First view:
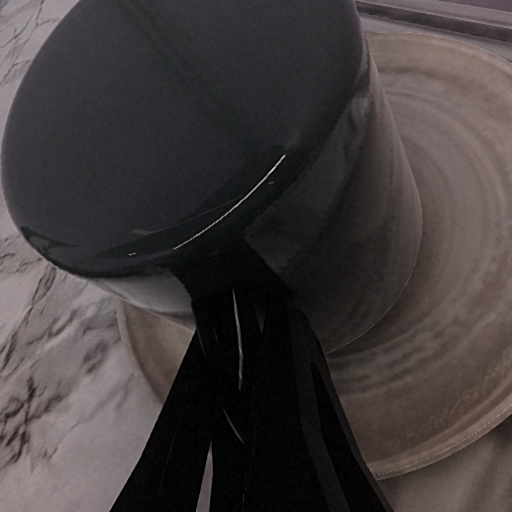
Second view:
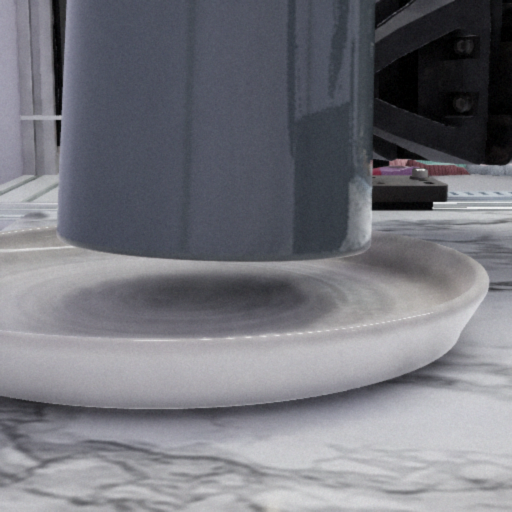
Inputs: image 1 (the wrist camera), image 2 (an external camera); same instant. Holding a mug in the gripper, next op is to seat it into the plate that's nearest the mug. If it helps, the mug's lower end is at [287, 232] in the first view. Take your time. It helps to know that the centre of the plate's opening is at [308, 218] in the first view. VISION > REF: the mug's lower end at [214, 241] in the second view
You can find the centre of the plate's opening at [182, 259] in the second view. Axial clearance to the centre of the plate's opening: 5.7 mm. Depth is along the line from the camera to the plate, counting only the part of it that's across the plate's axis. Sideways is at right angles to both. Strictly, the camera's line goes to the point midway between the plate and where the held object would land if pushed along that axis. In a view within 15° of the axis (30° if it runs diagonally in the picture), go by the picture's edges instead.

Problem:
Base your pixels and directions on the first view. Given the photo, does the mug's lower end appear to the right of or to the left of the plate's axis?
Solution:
Left

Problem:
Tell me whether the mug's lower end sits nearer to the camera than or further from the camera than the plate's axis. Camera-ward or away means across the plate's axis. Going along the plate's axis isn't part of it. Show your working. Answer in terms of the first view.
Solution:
The first view: leading end at [287, 232], plate at [308, 218]
The second view: leading end at [214, 241], plate at [182, 259]
Let g be the gap along the axis, d the offset away from the first view's camera, and s the offset to the right in the first view
s ≈ -9.7 mm
In the first view it looks 0.3 mm out along the axis: 0.57 g + 0.82 d + 0.04 s = 0.3
In the second view it looks 5.5 mm out along the axis: 0.98 g - 0.17 d + 0.07 s = 5.5
Solving: g = 5.8 mm, d = -3.2 mm
=> Nearer

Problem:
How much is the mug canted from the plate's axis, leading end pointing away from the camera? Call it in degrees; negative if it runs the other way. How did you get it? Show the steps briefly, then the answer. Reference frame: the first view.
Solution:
If it were straight, the mug would be seen about 35° from end-on
It's seen about 31° from end-on
Its tail end leans 35 - 31 = 4° nearer to the camera, so its leading end points further from the camera
=> 4
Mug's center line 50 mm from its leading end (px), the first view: [226, 165]
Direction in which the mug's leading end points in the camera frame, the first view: [0.40, 0.34, 0.85]
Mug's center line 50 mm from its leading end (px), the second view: [220, 78]
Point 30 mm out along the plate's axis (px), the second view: [181, 163]
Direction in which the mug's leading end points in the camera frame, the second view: [-0.04, 0.99, 0.13]
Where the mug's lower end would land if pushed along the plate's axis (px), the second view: [215, 259]
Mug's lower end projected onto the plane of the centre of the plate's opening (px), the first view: [292, 239]

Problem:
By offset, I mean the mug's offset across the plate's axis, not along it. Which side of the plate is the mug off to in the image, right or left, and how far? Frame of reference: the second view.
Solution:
Right, 10.2 mm

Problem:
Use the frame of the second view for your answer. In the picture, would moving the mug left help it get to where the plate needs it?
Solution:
Yes
